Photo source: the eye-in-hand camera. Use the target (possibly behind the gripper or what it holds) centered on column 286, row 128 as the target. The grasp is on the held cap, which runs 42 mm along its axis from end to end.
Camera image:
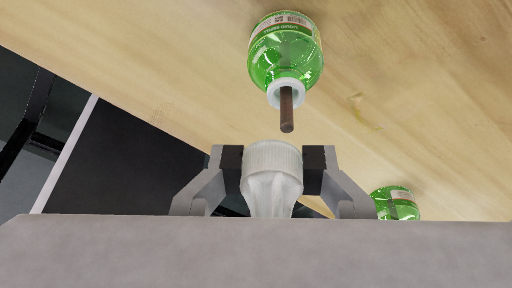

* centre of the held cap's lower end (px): [271, 159]
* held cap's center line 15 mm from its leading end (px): [271, 185]
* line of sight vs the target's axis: 46°
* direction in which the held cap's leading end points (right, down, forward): [0.04, -0.75, 0.67]
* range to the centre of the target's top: 17.6 cm
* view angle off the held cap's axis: 51°
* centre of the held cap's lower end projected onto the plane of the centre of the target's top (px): [272, 131]
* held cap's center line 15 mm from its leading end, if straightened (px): [271, 185]

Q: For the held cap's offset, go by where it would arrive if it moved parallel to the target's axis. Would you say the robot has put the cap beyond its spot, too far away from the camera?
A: Yes

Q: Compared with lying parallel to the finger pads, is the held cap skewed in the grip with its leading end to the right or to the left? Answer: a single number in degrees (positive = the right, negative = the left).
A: 0
